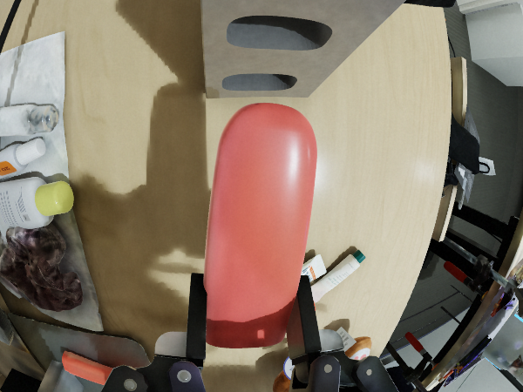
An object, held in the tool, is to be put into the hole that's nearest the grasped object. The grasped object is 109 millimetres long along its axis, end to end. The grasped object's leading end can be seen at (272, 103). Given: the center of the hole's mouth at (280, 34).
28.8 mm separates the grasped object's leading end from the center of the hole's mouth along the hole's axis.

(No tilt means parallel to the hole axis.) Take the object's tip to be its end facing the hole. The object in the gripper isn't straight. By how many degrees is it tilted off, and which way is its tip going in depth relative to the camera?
17°, tip toward the camera

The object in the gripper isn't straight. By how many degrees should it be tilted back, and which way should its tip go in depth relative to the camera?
17°, tip away from the camera

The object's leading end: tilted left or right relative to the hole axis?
Right

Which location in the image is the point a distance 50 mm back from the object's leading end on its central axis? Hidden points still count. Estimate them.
(257, 238)

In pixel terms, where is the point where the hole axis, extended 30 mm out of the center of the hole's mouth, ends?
(291, 105)

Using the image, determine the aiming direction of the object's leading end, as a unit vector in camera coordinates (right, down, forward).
[0.10, -0.96, -0.28]

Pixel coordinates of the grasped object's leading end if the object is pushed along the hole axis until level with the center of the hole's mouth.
(264, 35)

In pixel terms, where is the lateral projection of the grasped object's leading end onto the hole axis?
(291, 102)
